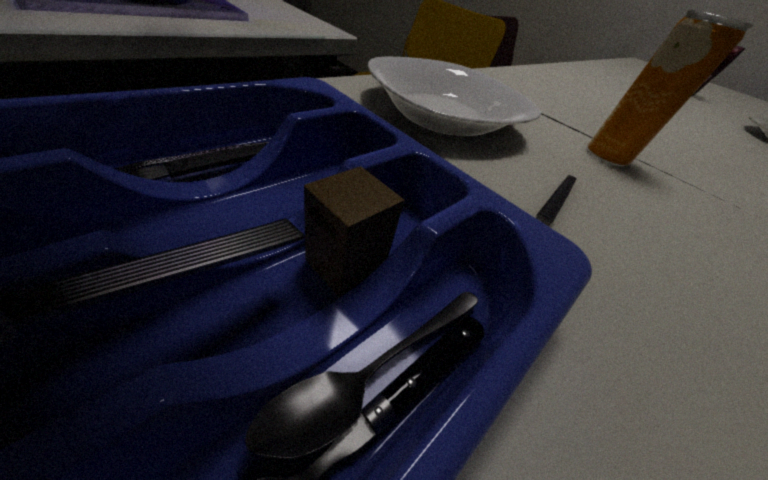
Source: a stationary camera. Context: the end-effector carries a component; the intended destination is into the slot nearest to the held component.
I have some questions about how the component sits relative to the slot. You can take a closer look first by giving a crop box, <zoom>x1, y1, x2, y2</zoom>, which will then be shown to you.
<zoom>210, 170, 400, 360</zoom>
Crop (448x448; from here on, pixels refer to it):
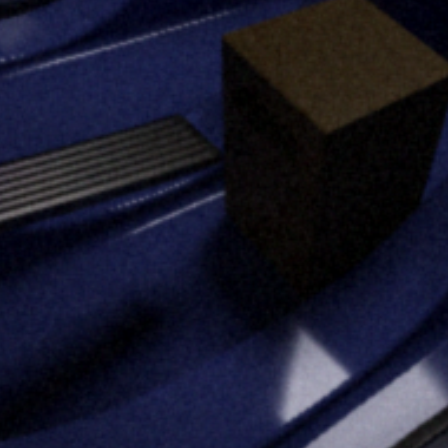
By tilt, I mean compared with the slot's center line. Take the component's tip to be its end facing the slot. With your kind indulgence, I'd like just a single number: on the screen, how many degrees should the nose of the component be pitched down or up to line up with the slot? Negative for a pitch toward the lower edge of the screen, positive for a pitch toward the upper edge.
+5°
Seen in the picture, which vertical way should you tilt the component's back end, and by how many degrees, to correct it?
Down, 5°
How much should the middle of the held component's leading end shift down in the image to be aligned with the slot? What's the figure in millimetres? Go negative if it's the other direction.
2.7
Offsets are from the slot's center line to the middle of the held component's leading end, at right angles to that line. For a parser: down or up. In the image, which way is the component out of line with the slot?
up
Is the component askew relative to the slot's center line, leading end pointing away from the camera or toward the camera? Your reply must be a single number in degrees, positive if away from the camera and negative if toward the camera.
13
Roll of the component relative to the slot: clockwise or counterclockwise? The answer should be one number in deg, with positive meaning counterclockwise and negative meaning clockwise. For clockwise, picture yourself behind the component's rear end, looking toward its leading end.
0
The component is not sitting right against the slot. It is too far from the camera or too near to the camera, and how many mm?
Too far from the camera, by 8.4 mm.
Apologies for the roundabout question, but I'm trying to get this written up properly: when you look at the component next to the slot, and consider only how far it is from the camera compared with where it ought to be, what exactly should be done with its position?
Move it closer to the camera
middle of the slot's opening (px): (265, 123)
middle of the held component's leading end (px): (203, 136)
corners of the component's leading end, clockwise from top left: (182, 110), (227, 151), (225, 162), (180, 121)
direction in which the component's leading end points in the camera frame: [0.60, -0.28, 0.75]
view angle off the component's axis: 56°
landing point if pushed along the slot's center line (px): (244, 118)
